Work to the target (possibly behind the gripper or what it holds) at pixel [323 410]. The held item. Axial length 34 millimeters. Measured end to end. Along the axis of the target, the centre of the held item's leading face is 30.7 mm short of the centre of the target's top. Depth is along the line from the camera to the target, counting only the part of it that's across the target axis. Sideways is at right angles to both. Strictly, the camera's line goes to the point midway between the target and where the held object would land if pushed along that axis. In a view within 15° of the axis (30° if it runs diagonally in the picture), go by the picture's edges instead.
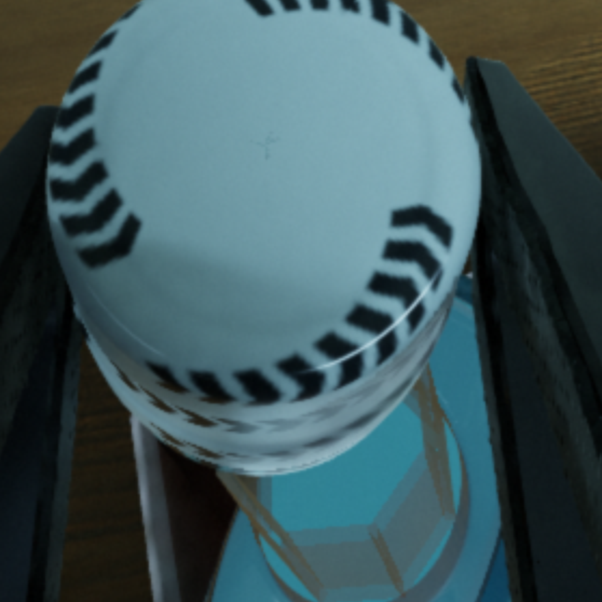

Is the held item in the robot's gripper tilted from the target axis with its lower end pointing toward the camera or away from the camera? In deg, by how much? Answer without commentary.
14° away
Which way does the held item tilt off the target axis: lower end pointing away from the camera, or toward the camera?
Away
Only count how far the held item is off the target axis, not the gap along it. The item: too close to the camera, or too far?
Too far
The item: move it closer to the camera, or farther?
Closer
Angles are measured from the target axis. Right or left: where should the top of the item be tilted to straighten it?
left
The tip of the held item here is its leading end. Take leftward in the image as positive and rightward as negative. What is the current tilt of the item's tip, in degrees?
6°
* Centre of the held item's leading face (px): (264, 272)
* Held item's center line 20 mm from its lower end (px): (264, 205)
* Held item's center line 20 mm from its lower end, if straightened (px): (215, 166)
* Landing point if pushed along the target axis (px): (318, 390)
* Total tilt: 16°
